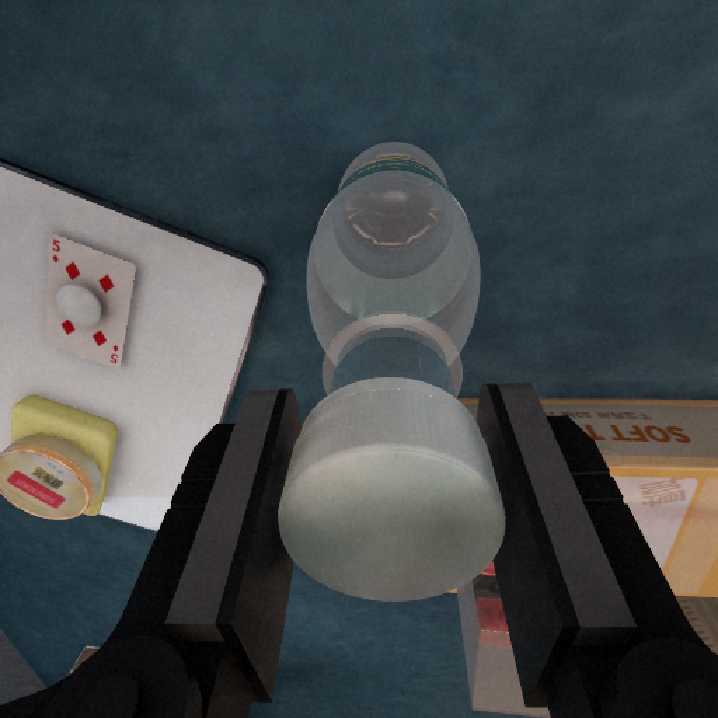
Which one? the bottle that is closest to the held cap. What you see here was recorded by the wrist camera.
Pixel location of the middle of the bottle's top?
(391, 425)
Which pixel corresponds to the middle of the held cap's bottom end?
(389, 453)
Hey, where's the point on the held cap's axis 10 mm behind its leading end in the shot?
(390, 499)
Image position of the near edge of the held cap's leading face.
(389, 375)
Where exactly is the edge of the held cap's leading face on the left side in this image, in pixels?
(298, 452)
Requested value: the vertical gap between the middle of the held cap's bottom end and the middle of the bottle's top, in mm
11.0
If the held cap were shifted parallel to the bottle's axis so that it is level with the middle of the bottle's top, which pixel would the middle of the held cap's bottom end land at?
(389, 413)
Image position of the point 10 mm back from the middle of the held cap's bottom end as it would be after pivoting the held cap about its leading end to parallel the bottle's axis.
(389, 499)
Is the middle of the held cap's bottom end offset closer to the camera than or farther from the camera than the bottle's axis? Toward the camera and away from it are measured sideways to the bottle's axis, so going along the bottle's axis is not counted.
closer
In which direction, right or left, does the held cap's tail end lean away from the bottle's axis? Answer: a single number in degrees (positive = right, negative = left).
1
